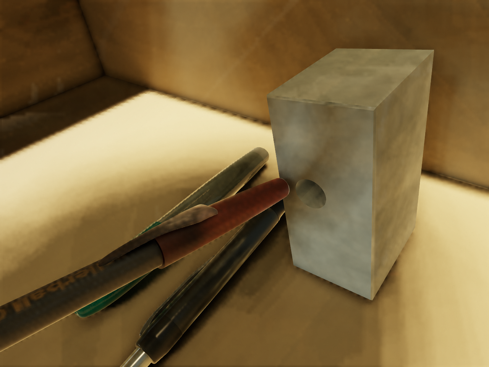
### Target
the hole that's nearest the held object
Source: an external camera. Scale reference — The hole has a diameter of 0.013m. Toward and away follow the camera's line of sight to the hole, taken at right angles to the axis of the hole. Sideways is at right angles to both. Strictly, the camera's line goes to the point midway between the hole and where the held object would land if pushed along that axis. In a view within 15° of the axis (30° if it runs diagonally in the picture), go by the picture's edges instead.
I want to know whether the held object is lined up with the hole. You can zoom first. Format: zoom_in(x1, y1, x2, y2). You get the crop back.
zoom_in(200, 110, 360, 270)
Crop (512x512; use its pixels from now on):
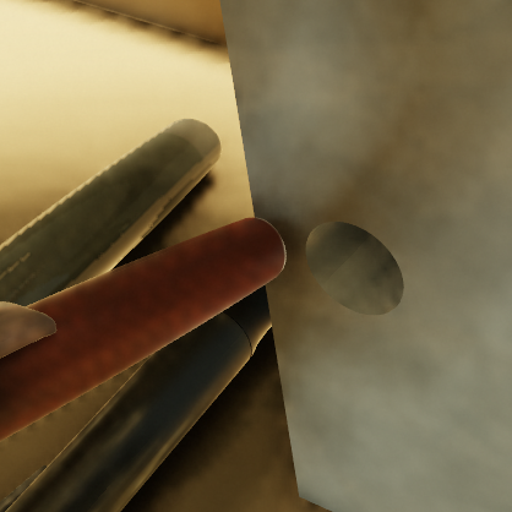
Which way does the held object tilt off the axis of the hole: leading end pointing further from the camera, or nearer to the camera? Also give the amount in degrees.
Further, 7°
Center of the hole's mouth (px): (353, 269)
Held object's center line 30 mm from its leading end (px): (70, 343)
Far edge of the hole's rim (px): (327, 293)
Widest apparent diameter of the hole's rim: 114 px
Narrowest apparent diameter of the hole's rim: 74 px
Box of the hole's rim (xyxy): [305, 221, 403, 315]
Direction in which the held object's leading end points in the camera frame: [0.71, -0.32, 0.63]
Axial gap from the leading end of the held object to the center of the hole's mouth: 3.9 mm
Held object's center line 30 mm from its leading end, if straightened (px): (97, 404)
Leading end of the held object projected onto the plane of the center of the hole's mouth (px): (281, 229)
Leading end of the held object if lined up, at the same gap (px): (335, 288)
